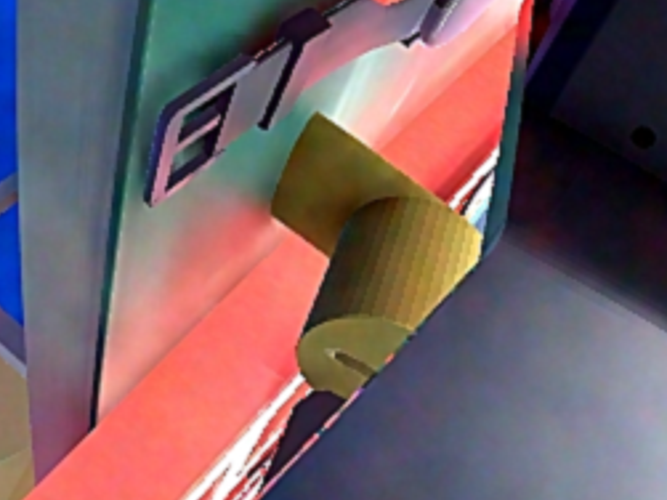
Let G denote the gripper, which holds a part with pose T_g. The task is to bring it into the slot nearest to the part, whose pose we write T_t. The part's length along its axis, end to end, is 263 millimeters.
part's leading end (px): (347, 402)
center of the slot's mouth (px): (378, 377)
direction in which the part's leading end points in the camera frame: [0.33, -0.79, 0.52]
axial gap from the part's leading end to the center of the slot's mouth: 7.9 mm
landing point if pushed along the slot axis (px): (357, 372)

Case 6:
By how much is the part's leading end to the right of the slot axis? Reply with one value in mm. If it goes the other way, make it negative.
-4.4

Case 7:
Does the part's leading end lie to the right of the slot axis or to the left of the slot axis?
left

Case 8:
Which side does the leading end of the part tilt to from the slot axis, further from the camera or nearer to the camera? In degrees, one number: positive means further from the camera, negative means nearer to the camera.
+1

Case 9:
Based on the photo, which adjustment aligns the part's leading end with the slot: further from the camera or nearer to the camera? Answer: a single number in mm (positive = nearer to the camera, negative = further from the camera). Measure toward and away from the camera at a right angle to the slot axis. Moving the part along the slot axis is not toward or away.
+1.0
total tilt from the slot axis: 1 degree
